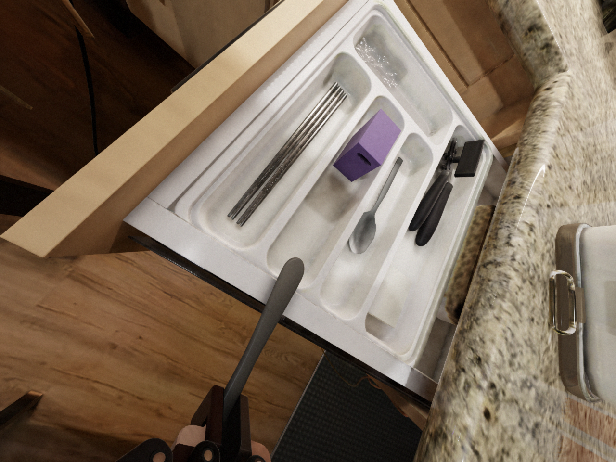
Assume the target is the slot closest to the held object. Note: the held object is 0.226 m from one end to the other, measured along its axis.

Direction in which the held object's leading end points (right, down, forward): [0.42, -0.78, 0.46]
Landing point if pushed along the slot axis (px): (364, 156)
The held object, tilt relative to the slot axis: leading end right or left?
Left
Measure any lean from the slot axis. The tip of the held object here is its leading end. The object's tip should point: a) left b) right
b
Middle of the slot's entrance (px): (364, 159)
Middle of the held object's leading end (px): (299, 258)
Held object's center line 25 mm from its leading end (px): (286, 284)
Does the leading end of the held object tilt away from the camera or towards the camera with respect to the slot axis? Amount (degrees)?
12.0 degrees away
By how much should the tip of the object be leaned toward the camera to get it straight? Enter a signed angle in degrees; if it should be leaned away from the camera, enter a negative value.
12.0°
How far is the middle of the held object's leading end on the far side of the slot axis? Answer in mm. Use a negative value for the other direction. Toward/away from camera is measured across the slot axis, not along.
-4
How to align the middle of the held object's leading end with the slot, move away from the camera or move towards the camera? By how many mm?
4 mm away
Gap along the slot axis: 131 mm
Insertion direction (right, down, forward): [0.52, -0.81, 0.26]
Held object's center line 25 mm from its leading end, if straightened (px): (284, 283)
